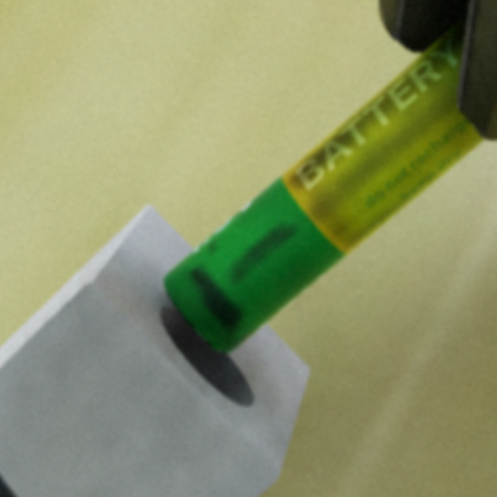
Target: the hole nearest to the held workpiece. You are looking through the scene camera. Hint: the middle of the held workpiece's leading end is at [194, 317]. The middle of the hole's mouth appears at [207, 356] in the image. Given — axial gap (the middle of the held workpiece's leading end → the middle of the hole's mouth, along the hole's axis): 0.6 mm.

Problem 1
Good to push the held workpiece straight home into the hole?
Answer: No. Tilt the held workpiece's back end 2.8° toward the top of the picture and 3.3° to the near side, pivoting on its leading end. Shift the held workpiece 4 mm toward the bottom of the picture and 4 mm to the near side. Then guide it straight in.
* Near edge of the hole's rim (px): [194, 369]
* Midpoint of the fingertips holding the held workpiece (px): [475, 77]
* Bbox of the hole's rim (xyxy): [160, 307, 254, 406]
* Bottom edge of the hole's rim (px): [252, 405]
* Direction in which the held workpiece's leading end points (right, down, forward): [-0.75, 0.62, 0.24]
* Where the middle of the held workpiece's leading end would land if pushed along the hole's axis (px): [190, 321]
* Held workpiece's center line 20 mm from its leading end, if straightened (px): [337, 182]
